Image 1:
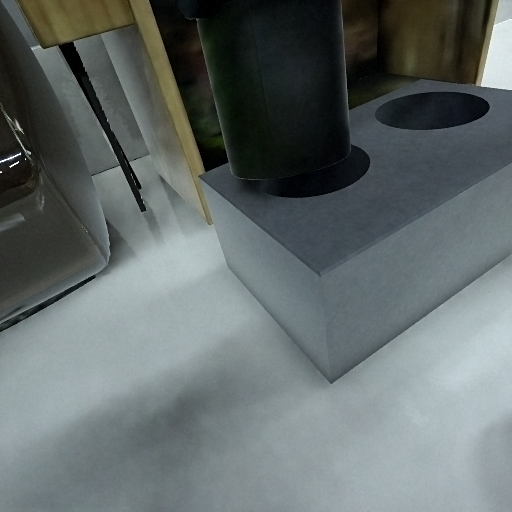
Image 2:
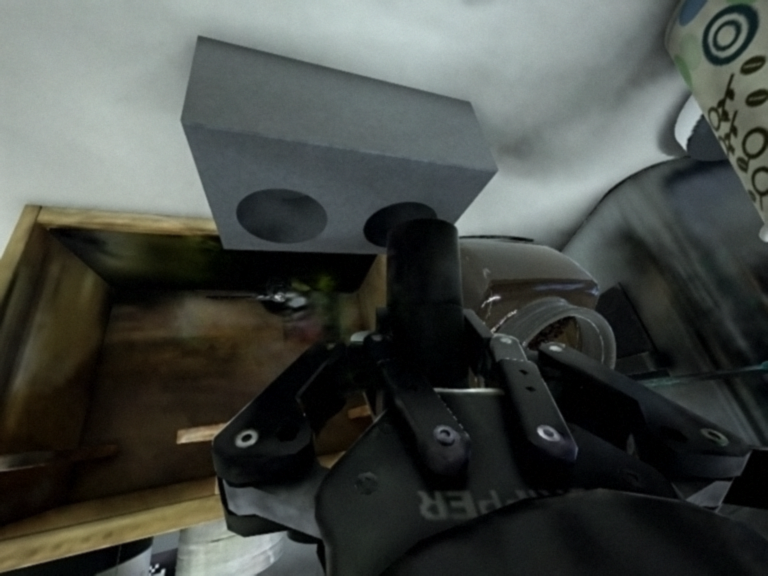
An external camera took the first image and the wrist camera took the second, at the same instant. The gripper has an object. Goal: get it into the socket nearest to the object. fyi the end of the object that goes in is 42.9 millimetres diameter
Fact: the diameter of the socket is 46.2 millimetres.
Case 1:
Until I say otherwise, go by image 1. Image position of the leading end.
x=289, y=160
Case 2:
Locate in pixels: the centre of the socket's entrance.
x=308, y=166
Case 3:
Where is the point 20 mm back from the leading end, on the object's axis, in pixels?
x=280, y=101
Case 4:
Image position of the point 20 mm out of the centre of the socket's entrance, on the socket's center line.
x=303, y=114
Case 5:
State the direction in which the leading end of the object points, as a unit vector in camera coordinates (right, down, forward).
[0.20, 0.87, 0.45]
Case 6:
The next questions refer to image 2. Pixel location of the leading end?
x=421, y=235
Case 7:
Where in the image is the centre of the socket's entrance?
x=400, y=227
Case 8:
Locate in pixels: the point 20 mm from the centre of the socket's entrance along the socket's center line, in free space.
x=406, y=255
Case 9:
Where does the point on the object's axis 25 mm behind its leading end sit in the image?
x=423, y=274
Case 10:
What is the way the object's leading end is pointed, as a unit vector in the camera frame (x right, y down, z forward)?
[0.01, -0.97, 0.26]
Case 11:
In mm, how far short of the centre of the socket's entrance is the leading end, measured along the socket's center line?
8.0 mm
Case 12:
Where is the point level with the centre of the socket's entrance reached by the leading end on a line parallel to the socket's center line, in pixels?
x=419, y=224
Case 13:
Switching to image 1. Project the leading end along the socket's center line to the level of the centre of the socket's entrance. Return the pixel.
x=292, y=180
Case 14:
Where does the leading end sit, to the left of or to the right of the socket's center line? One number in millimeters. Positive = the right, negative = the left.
-6.7
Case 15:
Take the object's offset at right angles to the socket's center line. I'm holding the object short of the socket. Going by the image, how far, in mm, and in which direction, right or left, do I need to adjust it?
6.7 mm, right
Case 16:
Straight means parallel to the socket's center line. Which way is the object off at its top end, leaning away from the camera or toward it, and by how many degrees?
Away from the camera, 12.4°
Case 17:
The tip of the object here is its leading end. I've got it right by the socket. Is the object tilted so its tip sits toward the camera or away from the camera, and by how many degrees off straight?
Tip toward the camera, 12.4°
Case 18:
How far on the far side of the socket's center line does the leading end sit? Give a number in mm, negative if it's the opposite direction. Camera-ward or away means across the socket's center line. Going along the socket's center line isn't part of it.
-9.8
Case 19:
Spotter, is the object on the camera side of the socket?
Yes
